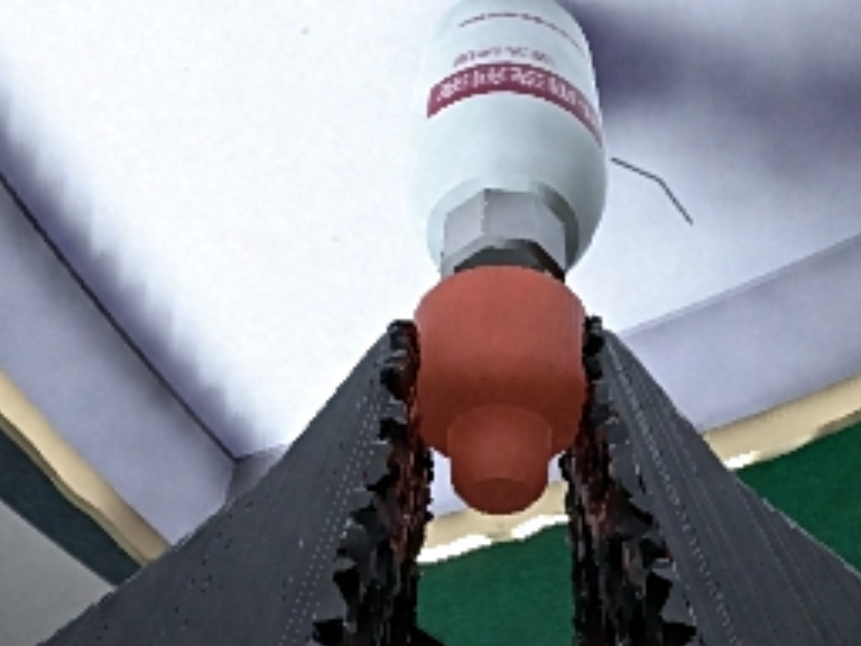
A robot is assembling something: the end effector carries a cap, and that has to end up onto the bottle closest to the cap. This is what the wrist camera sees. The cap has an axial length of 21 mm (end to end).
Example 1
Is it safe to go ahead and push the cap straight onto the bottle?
No. Swing the cap's tail end 6 degrees closer to the camera, pivoting on its leading end. Shift the cap 2.0 mm closer to the camera. Then push it straight on.
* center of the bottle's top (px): (501, 288)
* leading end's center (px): (500, 328)
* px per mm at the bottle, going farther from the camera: 7.1
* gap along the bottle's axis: 4.3 mm
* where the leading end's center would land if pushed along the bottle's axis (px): (500, 302)
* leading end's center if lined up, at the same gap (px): (501, 314)
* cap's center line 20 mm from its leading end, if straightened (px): (499, 475)
